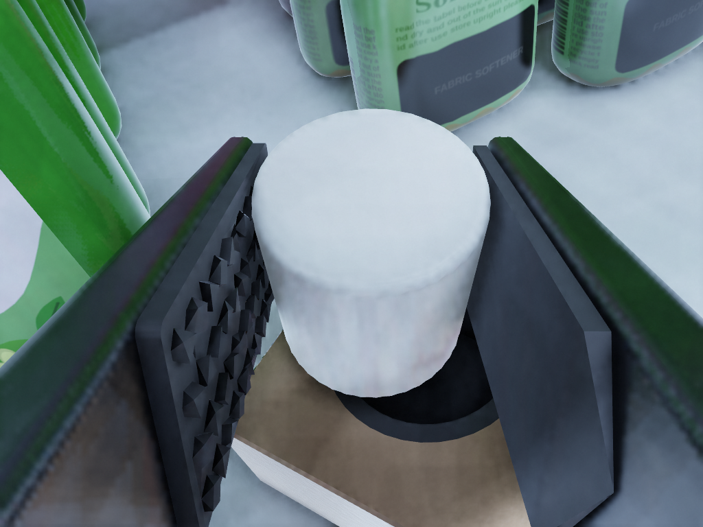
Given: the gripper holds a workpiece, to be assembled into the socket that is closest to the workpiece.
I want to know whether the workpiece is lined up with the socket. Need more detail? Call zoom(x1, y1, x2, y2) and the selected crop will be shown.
zoom(140, 90, 570, 520)
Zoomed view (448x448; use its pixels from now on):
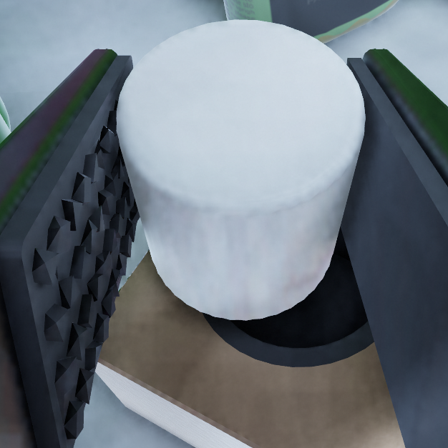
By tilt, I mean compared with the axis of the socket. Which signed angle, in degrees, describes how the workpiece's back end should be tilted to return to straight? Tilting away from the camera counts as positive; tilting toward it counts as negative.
+8°
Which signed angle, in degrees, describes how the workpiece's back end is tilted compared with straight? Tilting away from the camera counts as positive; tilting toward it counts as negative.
-8°
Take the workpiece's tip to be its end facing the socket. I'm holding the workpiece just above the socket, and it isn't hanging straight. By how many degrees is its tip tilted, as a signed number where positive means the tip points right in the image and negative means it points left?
-7°
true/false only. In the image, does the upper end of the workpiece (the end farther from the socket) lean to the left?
false
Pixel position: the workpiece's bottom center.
(241, 234)
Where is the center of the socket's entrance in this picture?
(297, 263)
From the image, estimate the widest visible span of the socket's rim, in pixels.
181 px
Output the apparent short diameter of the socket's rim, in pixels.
154 px
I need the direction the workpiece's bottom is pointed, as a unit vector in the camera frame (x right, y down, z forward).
[0.04, 0.55, 0.84]
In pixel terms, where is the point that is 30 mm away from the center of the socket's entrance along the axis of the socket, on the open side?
(282, 151)
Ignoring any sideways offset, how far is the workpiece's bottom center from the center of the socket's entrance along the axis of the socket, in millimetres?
11 mm
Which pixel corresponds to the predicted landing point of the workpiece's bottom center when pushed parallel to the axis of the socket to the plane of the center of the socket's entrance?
(250, 268)
